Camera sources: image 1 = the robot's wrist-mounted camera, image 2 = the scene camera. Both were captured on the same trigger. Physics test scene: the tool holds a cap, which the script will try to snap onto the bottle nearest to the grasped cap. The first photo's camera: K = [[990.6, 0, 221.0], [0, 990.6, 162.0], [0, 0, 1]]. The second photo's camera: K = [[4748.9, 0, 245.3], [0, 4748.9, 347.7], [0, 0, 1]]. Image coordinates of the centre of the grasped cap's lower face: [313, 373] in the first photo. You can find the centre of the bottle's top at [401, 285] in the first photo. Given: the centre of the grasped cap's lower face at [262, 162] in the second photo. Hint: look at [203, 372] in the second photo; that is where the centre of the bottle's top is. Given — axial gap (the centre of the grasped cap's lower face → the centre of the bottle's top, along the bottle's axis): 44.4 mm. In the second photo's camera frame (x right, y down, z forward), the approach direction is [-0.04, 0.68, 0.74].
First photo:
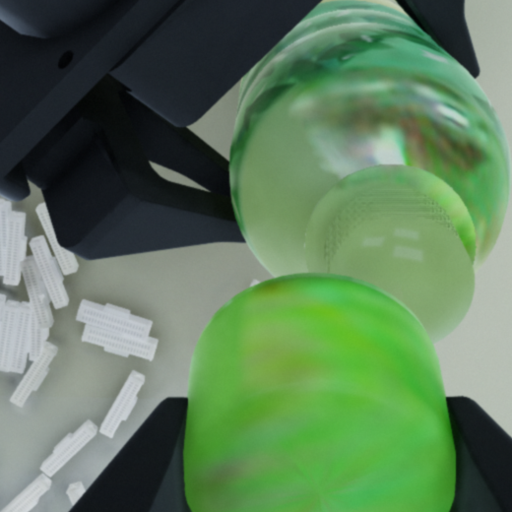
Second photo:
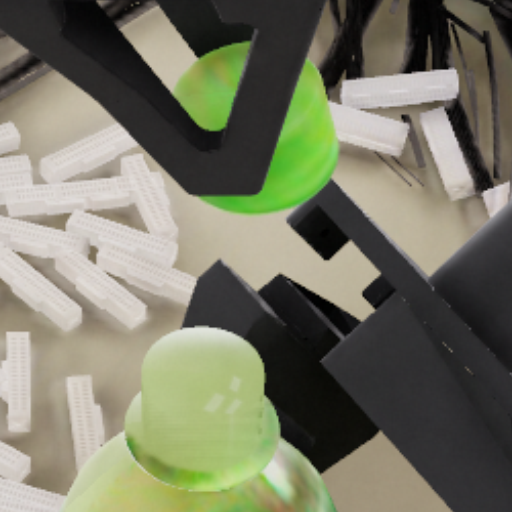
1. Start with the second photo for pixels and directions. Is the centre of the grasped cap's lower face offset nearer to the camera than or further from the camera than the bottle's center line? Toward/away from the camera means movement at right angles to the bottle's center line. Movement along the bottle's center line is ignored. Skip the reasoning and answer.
Further

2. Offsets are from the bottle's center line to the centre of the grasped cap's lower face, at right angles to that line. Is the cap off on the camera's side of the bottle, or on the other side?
the other side

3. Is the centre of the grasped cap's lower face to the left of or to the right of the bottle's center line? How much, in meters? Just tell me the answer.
Right, 0.0095 m

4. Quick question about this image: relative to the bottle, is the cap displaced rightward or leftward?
It's displaced rightward.

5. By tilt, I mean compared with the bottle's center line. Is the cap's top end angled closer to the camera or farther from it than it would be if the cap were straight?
It's angled farther from the camera.

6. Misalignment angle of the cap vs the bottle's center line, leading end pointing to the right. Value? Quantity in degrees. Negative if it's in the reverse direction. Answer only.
11

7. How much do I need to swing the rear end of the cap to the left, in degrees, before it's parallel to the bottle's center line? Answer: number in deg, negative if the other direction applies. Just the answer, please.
-11
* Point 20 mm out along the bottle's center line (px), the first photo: [416, 339]
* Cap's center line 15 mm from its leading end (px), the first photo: [317, 463]
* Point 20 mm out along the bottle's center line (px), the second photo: [206, 302]
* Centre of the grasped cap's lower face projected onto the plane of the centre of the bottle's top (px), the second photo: [253, 319]
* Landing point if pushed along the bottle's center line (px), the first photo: [305, 243]

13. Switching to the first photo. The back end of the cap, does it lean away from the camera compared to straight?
Yes

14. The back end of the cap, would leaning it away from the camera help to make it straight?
No

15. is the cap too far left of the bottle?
yes

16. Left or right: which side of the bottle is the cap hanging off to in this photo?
left
